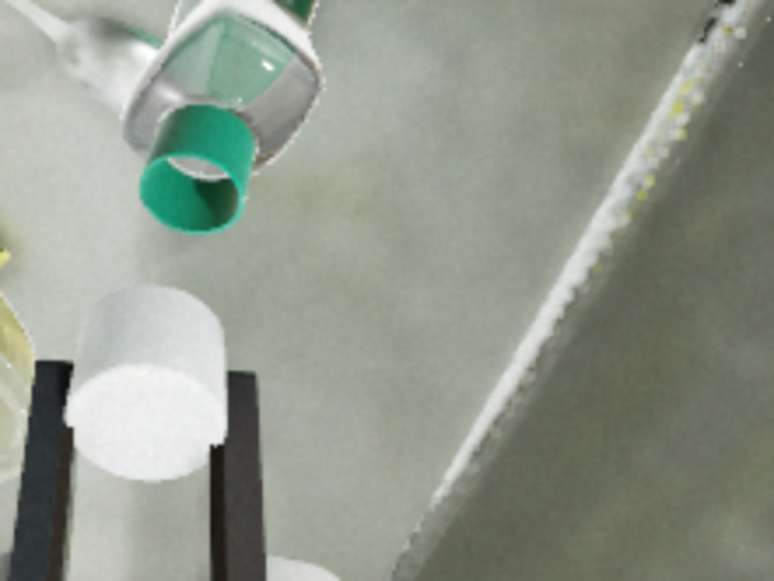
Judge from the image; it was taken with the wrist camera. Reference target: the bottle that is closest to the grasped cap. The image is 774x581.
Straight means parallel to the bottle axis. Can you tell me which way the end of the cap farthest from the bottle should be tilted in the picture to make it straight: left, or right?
Left
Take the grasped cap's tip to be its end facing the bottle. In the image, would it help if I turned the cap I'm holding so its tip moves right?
Yes
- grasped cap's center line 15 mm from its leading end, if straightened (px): x=129, y=421
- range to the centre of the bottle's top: 15.1 cm
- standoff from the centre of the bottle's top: 31.4 mm
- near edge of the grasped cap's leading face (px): x=165, y=285
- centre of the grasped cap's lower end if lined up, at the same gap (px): x=154, y=324
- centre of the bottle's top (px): x=190, y=195
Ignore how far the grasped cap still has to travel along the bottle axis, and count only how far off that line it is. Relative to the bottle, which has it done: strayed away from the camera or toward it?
away
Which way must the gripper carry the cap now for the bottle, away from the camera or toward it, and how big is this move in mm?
Toward the camera, 4.4 mm.
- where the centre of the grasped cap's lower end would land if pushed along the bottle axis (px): x=187, y=212
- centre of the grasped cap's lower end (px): x=151, y=341
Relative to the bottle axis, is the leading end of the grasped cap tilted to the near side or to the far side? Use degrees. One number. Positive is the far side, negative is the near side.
12
